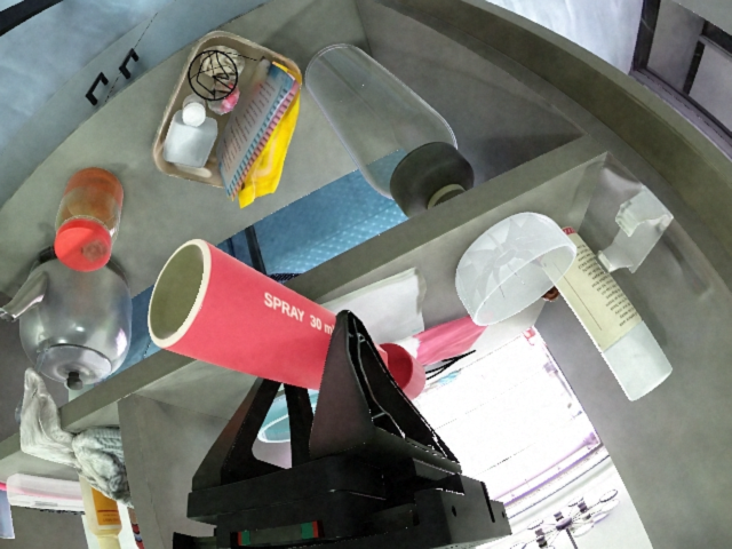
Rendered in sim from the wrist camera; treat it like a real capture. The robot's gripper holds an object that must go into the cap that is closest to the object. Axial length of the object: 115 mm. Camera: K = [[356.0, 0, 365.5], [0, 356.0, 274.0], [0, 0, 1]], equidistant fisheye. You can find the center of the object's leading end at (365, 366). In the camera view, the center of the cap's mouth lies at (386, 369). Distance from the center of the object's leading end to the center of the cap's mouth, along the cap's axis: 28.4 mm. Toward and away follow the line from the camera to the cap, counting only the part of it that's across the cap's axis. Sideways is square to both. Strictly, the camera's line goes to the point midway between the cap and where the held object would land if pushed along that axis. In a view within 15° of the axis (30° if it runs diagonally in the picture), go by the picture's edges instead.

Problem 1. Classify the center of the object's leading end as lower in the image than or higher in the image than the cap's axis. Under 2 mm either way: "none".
Lower

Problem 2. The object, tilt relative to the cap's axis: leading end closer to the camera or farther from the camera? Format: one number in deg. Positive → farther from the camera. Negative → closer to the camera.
-6

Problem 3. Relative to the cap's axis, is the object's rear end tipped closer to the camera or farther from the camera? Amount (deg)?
Farther, 6°

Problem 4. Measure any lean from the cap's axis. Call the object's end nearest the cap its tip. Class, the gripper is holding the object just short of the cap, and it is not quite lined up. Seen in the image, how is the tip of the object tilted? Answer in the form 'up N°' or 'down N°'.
up 5°

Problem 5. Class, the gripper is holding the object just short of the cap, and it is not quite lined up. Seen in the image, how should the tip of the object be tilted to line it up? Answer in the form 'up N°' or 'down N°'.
down 5°

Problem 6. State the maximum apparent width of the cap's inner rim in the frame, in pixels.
52 px

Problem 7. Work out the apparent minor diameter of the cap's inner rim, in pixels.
48 px

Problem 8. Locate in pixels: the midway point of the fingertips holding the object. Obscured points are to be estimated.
(316, 336)

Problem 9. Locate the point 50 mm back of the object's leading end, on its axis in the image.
(306, 345)

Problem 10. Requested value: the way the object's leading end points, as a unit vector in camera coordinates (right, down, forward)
[0.50, 0.39, 0.77]

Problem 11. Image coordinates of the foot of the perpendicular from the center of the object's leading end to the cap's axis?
(368, 359)

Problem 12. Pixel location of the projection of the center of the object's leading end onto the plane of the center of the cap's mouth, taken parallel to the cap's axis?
(383, 376)

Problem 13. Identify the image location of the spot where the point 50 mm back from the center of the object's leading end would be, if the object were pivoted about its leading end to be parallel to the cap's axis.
(319, 341)
